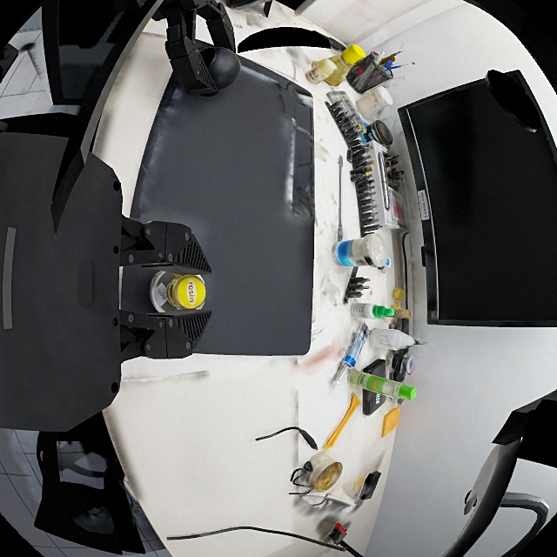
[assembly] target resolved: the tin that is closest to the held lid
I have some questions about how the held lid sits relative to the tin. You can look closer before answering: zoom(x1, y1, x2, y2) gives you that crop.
zoom(140, 230, 240, 330)
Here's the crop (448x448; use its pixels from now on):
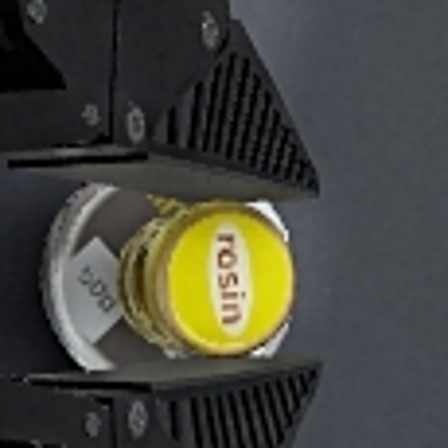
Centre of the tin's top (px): (191, 282)
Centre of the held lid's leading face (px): (215, 279)
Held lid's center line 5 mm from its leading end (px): (223, 279)
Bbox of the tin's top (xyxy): [130, 219, 250, 345]
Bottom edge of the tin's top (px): (191, 345)
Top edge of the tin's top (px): (191, 218)
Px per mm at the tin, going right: 4.5
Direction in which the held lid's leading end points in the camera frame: [-0.65, 0.06, 0.75]
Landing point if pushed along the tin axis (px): (190, 278)
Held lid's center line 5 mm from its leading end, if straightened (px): (221, 279)
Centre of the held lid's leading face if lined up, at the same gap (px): (215, 283)
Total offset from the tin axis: 0.7 mm
